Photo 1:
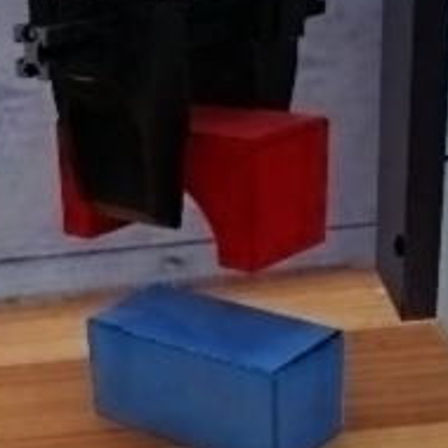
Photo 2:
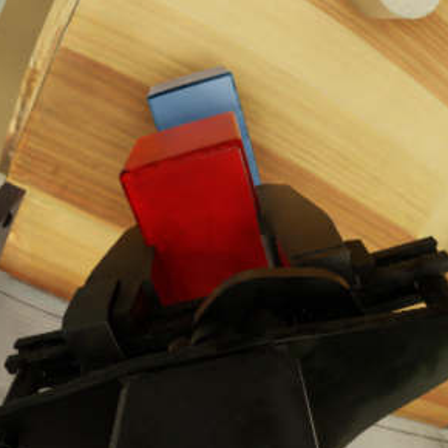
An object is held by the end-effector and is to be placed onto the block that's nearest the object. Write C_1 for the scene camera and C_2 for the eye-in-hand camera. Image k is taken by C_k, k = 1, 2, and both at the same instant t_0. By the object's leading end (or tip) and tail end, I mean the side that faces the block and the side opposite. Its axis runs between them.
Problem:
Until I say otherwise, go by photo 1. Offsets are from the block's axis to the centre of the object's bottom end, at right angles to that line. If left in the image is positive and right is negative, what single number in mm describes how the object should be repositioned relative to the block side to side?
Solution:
-3.8 mm
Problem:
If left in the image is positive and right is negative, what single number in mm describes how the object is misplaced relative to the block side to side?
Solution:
+3.8 mm
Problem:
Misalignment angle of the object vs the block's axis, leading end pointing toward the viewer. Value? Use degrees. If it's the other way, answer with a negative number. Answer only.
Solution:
4
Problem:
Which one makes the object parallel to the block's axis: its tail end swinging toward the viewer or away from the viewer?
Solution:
toward
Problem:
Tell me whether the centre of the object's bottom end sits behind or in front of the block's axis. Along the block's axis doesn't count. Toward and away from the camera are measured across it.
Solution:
behind
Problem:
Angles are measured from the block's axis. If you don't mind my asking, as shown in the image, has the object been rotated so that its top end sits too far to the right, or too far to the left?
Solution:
Its top end sits 2° too far to the right.
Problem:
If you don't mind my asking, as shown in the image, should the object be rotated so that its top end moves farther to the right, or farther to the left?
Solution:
Its top end should move 2° farther to the left.
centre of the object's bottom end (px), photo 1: (190, 238)
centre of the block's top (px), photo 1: (210, 323)
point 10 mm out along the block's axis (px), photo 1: (208, 285)
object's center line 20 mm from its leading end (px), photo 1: (188, 156)
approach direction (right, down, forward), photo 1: [0.10, 0.85, 0.52]
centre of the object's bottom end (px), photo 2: (213, 216)
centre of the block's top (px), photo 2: (214, 168)
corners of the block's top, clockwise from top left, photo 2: (144, 96), (232, 70), (274, 233), (198, 254)
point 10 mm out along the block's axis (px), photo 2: (216, 178)
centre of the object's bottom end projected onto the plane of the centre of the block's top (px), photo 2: (209, 193)
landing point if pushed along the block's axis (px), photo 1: (194, 310)
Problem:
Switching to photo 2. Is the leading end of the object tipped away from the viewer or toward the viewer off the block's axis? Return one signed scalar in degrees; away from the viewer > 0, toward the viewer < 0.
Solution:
-1
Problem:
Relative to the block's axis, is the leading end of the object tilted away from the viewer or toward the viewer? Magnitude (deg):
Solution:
toward, 1°
